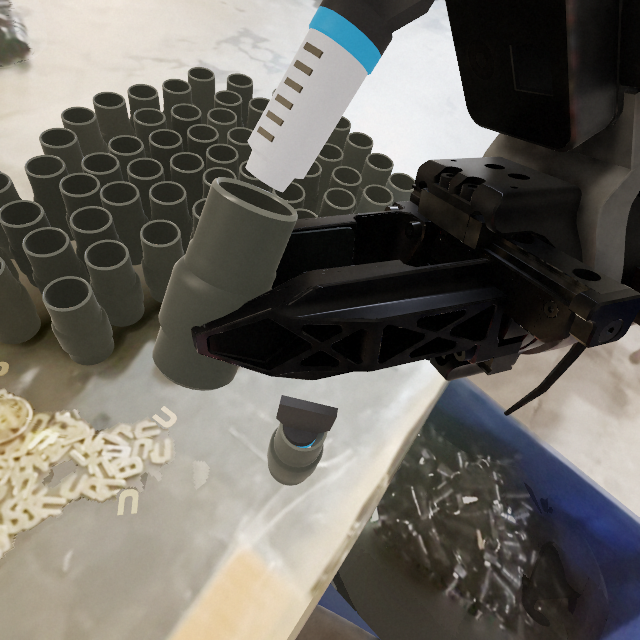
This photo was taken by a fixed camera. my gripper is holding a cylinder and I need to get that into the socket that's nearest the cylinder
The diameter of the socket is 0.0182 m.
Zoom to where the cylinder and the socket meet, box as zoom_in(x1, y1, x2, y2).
zoom_in(120, 0, 490, 370)
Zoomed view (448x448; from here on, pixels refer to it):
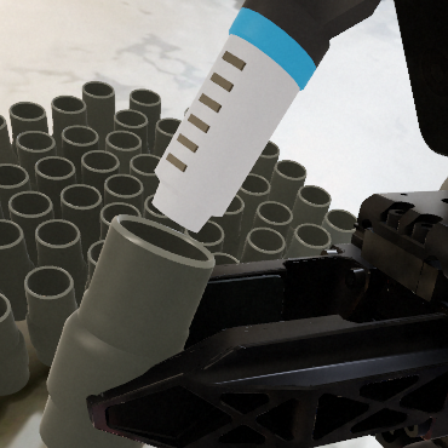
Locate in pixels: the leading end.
(175, 217)
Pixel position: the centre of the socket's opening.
(166, 238)
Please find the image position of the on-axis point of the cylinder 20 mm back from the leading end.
(233, 118)
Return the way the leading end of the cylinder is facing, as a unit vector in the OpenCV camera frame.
[-0.55, 0.77, 0.32]
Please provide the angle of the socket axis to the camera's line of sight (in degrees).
78 degrees
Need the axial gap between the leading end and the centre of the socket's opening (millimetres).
4 mm
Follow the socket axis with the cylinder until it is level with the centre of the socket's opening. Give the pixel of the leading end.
(167, 238)
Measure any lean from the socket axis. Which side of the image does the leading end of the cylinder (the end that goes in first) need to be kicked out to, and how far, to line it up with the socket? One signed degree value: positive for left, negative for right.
-10°
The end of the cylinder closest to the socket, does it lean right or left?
It leans left.
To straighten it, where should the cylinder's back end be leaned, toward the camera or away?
It should be leaned toward the camera.
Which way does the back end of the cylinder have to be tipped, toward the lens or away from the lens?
Toward the lens
